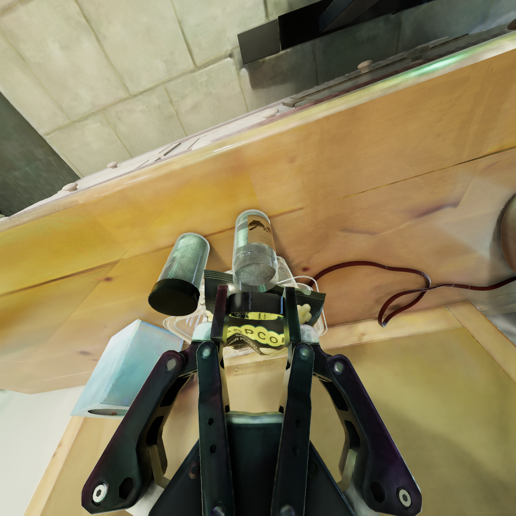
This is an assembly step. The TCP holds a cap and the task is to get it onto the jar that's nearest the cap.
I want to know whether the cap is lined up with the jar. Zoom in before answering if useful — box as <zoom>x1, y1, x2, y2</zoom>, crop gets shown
<zoom>200, 230, 310, 340</zoom>
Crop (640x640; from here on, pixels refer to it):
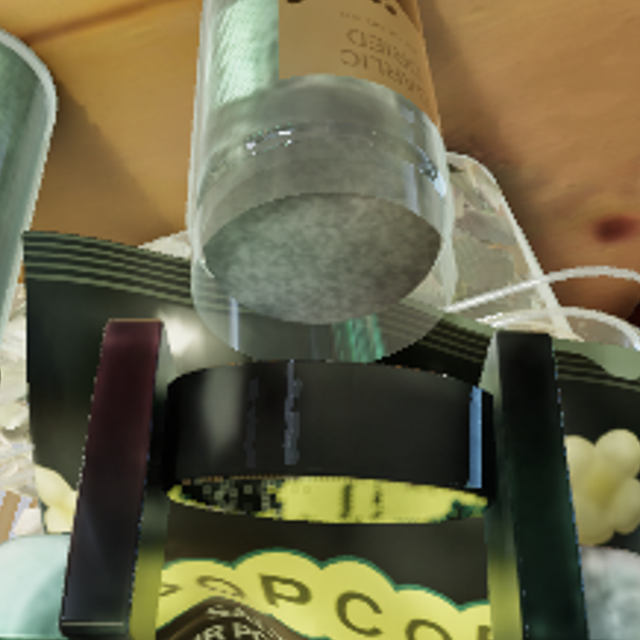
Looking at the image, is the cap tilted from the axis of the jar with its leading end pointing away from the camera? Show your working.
If it were straight, the cap would be seen about 55° from end-on
It's seen about 78° from end-on
Its tail end leans 78 - 55 = 23° away from the camera, so its leading end points toward the camera
=> no
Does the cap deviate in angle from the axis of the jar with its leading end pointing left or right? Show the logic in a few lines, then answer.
Leading end at x=332, y=401
10 mm back along its center line: x=328, y=478
If it were straight, that would be at x=336, y=467
The difference has a component of 8.1 px left
At about 7.79 px/mm, that's 8.1 / 7.79 = 1.0 mm
Its tail end leans asin(1.0 / 10) = 6° that way, so its leading end points right
=> right
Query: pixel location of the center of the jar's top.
x=322, y=246
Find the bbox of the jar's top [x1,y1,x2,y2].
[203, 158, 441, 323]
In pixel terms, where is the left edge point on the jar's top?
x=202, y=253
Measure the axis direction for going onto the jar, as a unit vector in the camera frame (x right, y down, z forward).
[-0.05, -0.67, 0.74]
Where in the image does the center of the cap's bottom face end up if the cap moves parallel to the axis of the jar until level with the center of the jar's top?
x=323, y=249
